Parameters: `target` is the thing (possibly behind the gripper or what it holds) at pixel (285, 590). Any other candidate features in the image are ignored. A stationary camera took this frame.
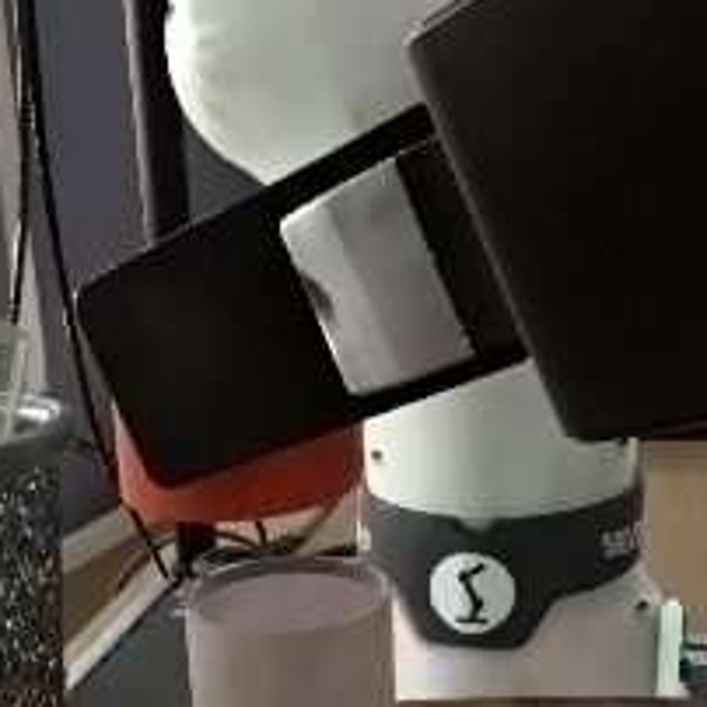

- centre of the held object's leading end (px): (240, 485)
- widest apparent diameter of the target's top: 208 px
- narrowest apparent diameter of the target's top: 75 px
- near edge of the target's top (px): (290, 631)
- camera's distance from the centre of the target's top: 14.4 cm
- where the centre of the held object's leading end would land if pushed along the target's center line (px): (248, 593)

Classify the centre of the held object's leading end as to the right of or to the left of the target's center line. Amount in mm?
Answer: left, 4.2 mm

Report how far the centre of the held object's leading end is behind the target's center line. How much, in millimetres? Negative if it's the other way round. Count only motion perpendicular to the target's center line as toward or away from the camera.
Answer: 0.1
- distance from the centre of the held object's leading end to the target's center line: 4.2 mm
